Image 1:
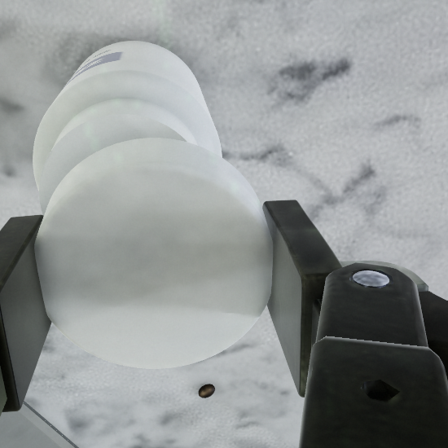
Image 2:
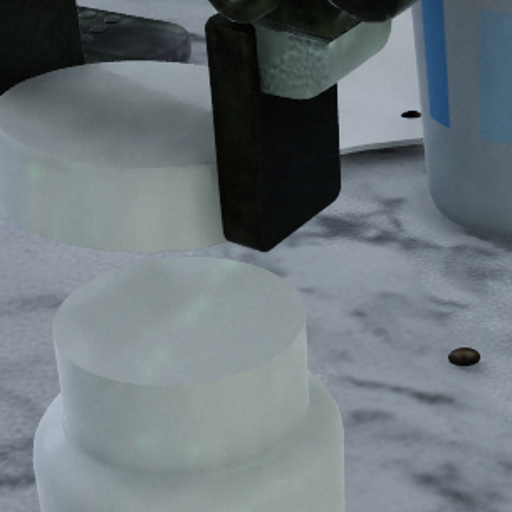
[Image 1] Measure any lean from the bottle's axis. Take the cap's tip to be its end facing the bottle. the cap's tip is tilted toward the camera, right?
yes
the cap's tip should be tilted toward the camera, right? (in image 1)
no
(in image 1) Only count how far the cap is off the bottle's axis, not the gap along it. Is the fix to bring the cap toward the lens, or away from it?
Toward the lens, 2.0 mm.
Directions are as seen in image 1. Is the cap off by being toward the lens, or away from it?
Away from the lens, 2.0 mm.
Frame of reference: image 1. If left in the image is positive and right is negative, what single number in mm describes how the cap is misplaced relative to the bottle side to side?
-7.3 mm
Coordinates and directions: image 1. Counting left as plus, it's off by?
-7.3 mm
